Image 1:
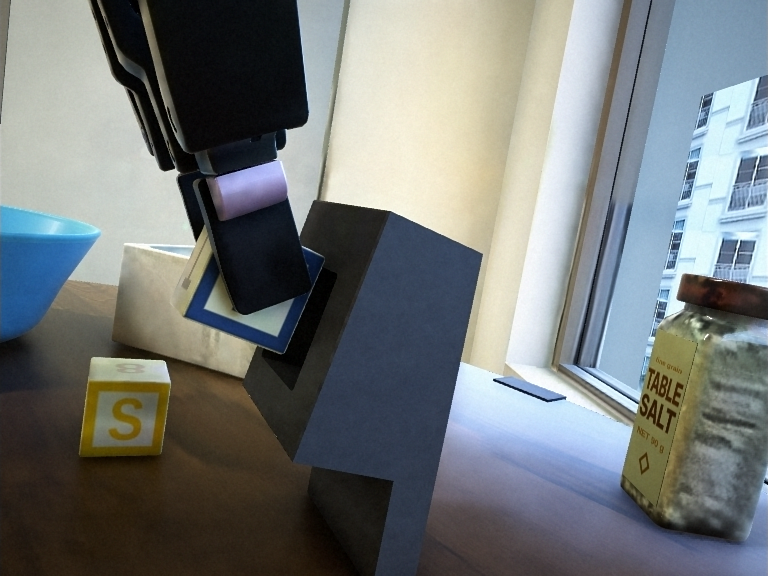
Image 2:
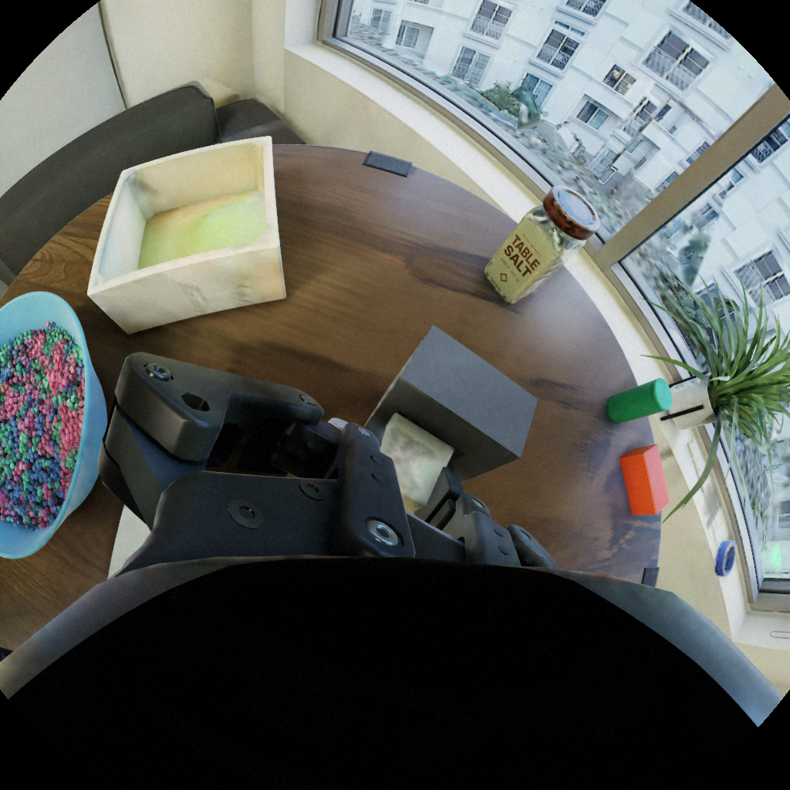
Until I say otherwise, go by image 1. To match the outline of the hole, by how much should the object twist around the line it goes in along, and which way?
Clockwise, 5°.

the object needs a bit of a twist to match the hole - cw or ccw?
cw

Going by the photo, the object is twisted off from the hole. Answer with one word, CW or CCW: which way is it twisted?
CCW

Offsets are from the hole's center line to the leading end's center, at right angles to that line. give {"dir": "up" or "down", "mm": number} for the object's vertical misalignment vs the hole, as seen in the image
{"dir": "up", "mm": 4.8}

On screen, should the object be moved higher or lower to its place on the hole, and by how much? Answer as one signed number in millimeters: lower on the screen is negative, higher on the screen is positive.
-4.8 mm

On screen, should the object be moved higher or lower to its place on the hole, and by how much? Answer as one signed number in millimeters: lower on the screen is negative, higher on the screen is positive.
-4.8 mm

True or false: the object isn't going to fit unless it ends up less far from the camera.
True

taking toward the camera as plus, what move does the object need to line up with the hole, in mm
+2.0 mm

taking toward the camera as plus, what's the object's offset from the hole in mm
-2.0 mm

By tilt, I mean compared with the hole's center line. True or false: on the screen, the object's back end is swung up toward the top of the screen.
True

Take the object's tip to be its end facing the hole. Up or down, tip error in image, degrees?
Down 4°

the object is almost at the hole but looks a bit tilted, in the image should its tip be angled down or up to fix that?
its tip should be angled up.

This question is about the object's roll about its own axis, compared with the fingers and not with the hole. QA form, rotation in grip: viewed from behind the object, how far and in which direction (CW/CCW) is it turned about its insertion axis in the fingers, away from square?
5° CCW

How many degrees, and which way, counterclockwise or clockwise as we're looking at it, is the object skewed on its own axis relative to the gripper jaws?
5 degrees counterclockwise
